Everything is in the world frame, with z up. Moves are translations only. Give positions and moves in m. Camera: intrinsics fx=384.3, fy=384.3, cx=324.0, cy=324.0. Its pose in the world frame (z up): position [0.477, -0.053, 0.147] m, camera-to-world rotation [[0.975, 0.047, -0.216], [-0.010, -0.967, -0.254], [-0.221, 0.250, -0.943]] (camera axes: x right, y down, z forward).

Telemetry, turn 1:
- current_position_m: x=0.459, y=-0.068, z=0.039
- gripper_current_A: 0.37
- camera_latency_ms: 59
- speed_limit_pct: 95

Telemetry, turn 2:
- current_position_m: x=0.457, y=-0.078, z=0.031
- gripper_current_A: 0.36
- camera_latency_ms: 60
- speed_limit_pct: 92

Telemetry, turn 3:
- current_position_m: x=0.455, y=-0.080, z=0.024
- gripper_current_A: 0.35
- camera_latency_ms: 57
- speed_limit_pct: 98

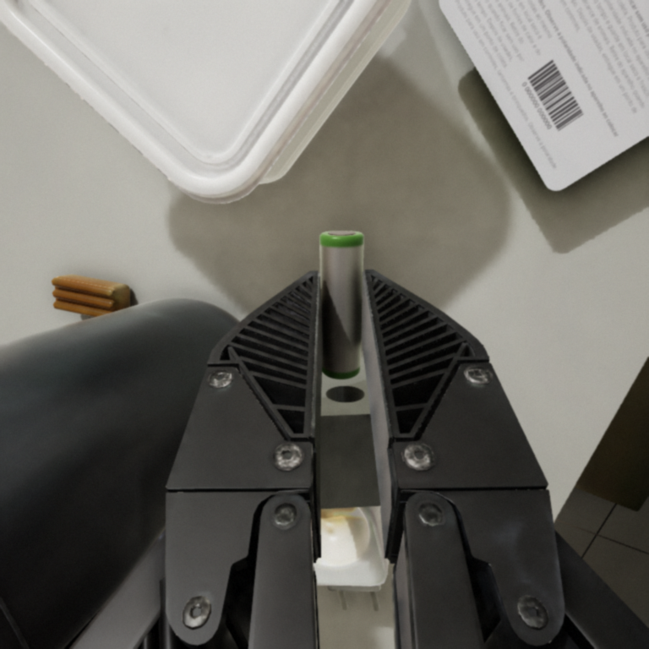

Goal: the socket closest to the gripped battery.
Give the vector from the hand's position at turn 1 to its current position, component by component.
x=-0.004, y=-0.012, z=-0.015
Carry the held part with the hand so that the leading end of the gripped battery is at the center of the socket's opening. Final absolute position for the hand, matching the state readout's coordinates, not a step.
x=0.456, y=-0.090, z=0.019
